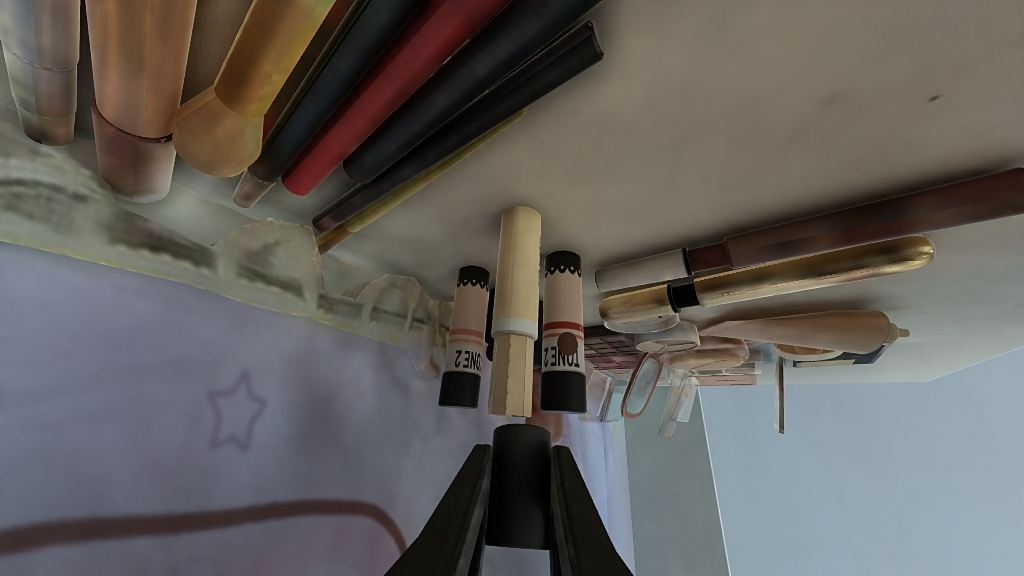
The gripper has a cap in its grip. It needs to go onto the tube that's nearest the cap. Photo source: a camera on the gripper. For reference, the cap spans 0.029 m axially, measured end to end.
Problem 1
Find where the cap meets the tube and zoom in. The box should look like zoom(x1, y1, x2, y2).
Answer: zoom(410, 356, 630, 576)
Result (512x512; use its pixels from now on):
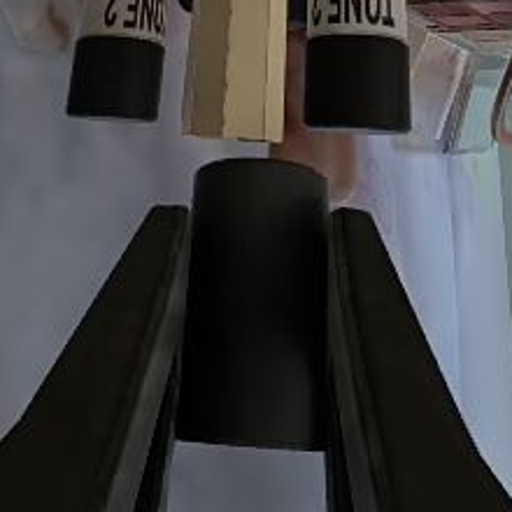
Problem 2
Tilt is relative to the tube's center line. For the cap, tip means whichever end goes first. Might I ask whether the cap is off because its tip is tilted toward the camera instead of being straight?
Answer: No
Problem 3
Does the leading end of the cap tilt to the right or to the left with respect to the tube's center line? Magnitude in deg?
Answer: 0°
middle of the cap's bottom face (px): (261, 175)
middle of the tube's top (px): (231, 139)
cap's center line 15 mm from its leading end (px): (256, 302)
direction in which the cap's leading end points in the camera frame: [0.06, -0.78, 0.62]
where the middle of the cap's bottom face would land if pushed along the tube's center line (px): (263, 141)
